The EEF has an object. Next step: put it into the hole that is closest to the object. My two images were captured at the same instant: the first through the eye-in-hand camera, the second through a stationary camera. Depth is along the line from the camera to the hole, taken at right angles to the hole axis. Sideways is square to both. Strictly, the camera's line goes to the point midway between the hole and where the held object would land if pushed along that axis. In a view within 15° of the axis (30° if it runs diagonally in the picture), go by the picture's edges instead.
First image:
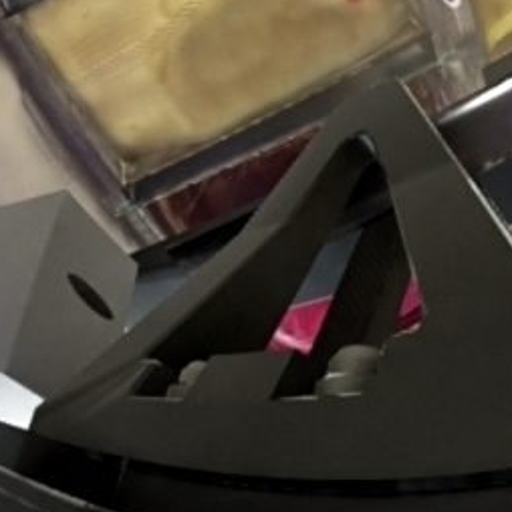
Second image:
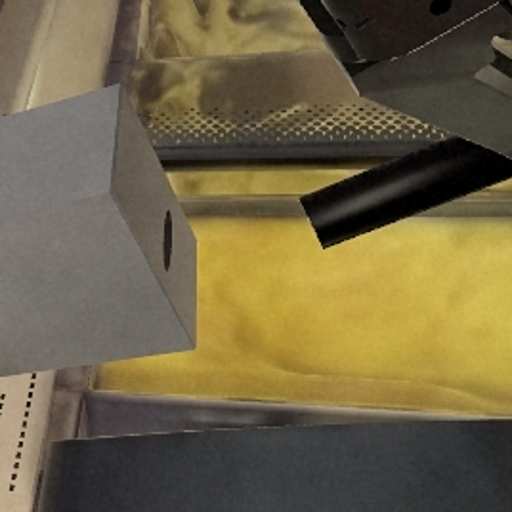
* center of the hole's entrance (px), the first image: (91, 297)
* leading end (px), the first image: (191, 268)
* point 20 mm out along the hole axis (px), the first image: (156, 287)
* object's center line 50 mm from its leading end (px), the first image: (383, 185)
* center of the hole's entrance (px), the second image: (167, 239)
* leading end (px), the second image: (310, 222)
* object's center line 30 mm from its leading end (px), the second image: (462, 163)
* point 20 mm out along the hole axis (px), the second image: (261, 221)
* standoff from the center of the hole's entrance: 29.1 mm
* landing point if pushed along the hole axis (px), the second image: (172, 249)
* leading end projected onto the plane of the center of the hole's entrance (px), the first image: (93, 286)
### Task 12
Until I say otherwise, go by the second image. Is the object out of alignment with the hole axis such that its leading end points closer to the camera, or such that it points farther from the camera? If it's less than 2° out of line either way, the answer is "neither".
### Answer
closer
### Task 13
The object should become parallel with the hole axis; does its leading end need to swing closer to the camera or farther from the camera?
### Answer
farther
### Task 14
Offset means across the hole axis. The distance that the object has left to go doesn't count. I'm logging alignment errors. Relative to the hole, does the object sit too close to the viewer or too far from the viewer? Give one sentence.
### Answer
It sits too far from the viewer.
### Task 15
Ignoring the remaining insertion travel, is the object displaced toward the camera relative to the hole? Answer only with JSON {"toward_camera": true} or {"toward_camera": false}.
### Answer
{"toward_camera": false}
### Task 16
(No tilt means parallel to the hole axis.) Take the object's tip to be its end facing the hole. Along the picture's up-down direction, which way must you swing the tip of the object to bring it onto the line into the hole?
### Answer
Upward
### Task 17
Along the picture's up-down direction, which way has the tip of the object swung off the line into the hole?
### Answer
Downward
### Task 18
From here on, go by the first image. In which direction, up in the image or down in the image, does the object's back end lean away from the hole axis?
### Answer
up
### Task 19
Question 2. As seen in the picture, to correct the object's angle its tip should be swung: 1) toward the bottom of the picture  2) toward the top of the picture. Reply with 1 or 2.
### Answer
2
